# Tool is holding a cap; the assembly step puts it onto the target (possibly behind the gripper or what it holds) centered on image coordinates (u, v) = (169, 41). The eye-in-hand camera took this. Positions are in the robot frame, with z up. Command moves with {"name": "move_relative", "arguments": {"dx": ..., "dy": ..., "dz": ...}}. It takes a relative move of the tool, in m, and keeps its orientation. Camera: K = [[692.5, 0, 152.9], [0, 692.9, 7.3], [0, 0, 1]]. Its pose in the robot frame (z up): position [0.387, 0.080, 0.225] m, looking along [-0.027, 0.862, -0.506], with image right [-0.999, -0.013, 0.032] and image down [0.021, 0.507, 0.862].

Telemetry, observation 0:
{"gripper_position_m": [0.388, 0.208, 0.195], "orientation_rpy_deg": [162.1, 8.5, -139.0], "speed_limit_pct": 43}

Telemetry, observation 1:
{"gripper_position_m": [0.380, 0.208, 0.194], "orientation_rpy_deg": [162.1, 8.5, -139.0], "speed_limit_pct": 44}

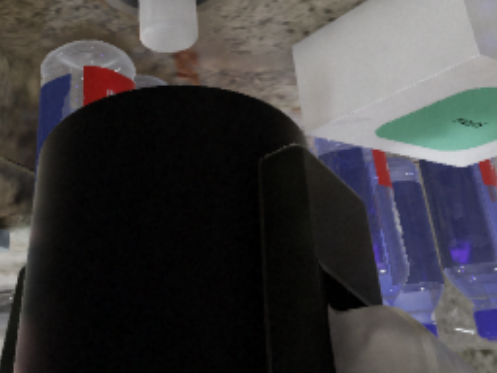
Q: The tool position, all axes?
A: [0.380, 0.208, 0.194]
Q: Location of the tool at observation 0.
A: [0.388, 0.208, 0.195]
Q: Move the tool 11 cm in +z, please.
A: {"name": "move_relative", "arguments": {"dx": 0.000, "dy": 0.000, "dz": 0.110}}
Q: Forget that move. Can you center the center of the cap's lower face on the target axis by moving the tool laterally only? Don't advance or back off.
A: {"name": "move_relative", "arguments": {"dx": 0.000, "dy": -0.003, "dz": 0.000}}
